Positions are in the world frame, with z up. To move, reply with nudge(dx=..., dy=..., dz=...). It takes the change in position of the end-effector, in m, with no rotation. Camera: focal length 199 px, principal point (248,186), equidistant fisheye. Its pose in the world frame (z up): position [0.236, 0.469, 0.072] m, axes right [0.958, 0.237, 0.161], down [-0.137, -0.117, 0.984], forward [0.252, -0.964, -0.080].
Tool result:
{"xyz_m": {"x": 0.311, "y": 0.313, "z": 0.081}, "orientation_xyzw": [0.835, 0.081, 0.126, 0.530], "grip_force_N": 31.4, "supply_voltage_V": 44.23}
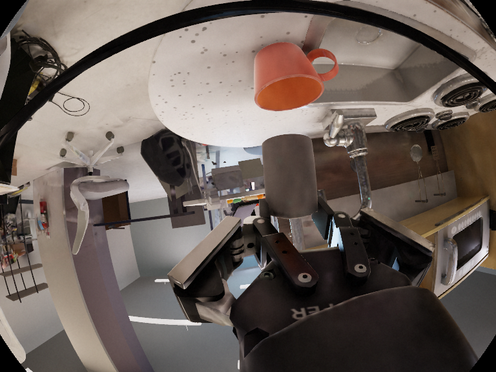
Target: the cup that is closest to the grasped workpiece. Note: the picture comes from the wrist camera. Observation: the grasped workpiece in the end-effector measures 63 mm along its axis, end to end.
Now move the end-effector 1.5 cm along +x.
nudge(dx=0.015, dy=0.000, dz=0.000)
